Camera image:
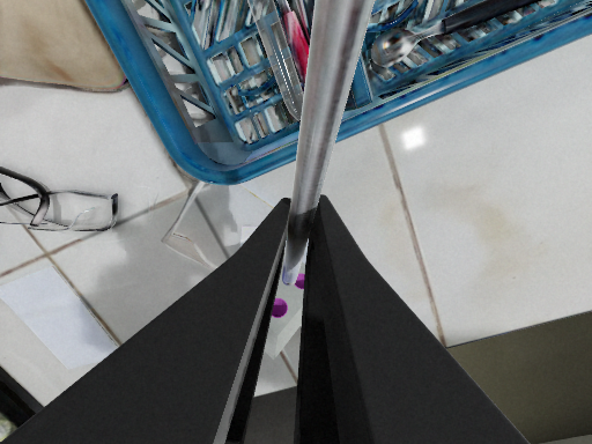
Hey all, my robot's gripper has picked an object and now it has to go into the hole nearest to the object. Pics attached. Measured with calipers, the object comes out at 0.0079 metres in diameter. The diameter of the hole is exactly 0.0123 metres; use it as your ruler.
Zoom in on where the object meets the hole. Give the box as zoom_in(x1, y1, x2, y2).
zoom_in(220, 210, 360, 350)
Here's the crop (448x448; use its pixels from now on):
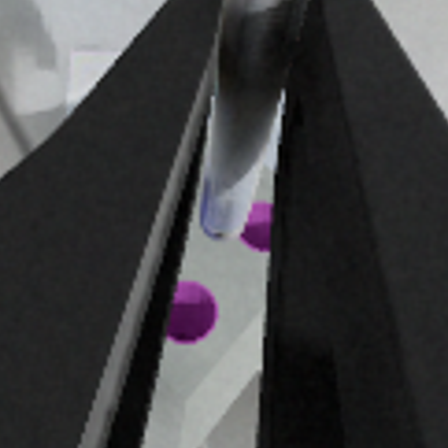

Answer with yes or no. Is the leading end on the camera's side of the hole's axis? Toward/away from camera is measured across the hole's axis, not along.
yes

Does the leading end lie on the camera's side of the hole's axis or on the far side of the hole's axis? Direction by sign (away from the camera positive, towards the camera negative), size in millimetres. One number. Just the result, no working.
-3

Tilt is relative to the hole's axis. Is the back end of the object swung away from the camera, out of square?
No
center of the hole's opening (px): (186, 311)
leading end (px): (222, 219)
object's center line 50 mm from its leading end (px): (257, 41)
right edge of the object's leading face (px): (246, 222)
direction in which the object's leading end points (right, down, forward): [-0.10, 0.59, 0.80]
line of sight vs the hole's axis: 26 degrees
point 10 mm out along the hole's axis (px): (189, 287)
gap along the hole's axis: 40 mm
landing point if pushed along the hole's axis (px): (203, 327)
